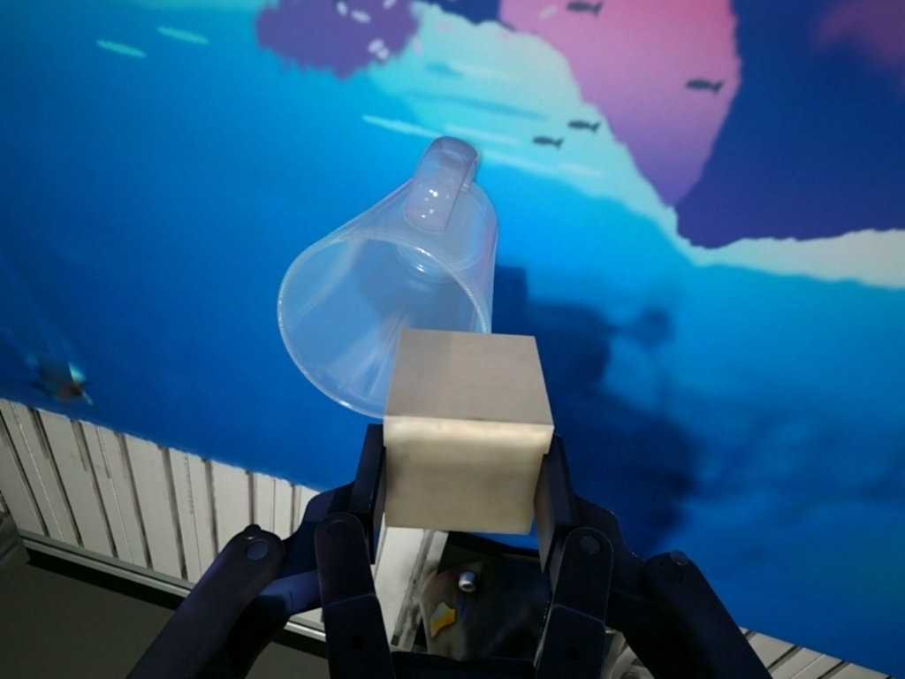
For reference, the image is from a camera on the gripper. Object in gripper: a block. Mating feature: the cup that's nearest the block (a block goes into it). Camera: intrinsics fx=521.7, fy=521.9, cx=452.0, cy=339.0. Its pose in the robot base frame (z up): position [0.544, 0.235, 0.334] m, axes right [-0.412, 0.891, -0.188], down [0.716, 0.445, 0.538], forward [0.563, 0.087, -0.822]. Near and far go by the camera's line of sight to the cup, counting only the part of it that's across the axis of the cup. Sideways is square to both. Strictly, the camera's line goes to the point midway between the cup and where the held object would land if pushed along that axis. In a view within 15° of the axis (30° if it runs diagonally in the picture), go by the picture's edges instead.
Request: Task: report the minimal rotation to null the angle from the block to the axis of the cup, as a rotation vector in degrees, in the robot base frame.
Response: [9, 4, 0]

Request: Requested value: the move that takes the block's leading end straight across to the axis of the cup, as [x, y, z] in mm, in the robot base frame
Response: [4.3, -37.9, 0.0]

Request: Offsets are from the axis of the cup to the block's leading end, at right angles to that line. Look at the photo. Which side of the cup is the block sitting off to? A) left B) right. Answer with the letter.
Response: B

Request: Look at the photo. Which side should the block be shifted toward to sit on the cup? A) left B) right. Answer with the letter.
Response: A

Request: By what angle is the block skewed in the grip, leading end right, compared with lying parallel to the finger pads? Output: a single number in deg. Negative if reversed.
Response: -0.5

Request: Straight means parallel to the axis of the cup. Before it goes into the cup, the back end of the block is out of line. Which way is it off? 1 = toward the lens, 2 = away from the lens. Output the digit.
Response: 1

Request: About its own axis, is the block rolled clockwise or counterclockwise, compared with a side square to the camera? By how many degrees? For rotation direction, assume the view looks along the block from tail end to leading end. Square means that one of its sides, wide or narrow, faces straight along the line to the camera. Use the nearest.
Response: Clockwise, 4.3°

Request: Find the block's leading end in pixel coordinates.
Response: [462, 384]

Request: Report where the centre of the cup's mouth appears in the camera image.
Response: [380, 338]

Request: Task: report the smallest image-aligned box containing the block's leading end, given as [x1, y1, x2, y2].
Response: [399, 326, 534, 435]

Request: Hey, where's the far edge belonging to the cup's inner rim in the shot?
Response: [355, 409]

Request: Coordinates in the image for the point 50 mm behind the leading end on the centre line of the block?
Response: [462, 482]

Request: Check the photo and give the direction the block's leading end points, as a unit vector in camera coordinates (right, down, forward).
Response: [0.02, -0.55, 0.84]

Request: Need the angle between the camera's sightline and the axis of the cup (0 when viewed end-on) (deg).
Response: 37.9°

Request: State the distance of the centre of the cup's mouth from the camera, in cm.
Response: 21.7 cm

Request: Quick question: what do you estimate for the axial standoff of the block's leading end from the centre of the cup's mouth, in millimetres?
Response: 9.1 mm

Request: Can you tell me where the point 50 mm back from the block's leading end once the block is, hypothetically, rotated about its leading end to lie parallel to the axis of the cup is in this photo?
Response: [435, 480]

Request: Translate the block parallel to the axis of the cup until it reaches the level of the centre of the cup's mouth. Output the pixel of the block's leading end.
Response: [466, 371]
